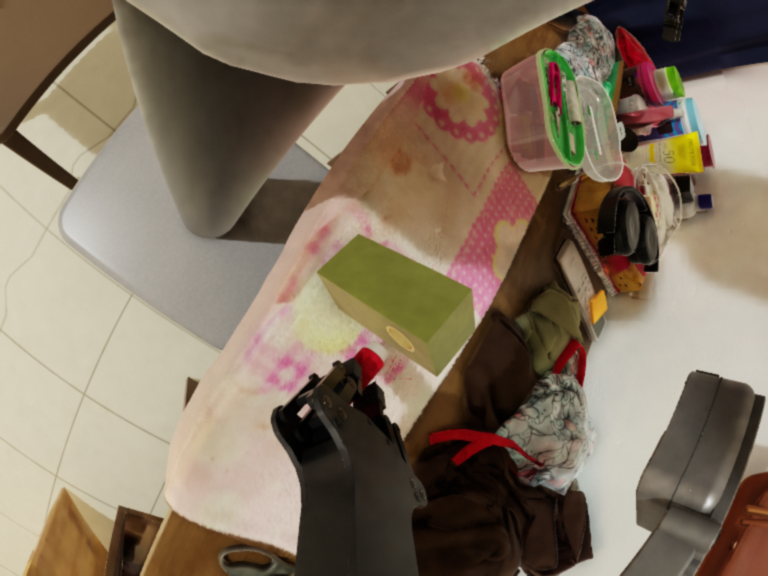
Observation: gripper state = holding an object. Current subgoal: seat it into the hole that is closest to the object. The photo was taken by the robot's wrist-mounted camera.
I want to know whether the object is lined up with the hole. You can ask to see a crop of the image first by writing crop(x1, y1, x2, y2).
crop(340, 290, 440, 390)
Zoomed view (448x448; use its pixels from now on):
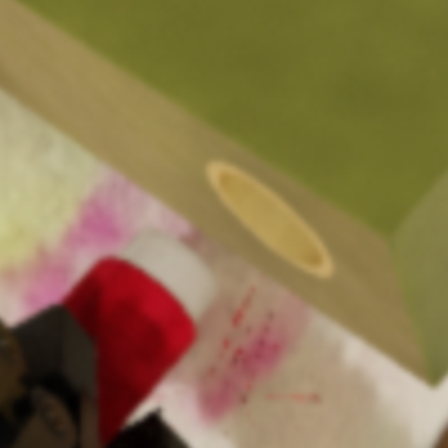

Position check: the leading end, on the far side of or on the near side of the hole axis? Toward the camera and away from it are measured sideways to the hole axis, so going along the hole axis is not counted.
far side

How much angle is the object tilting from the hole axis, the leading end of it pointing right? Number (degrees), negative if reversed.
-2

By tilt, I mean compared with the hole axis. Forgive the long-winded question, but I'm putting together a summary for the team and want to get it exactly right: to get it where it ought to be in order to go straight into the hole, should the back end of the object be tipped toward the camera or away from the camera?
Away

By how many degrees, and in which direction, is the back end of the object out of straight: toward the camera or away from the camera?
9°, toward the camera
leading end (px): (179, 262)
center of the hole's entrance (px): (269, 220)
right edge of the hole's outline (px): (320, 266)
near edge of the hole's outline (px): (282, 206)
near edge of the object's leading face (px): (191, 248)
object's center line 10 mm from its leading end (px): (136, 312)
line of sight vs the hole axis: 75 degrees
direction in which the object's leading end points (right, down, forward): [0.61, -0.64, 0.47]
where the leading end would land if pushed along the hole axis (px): (227, 210)
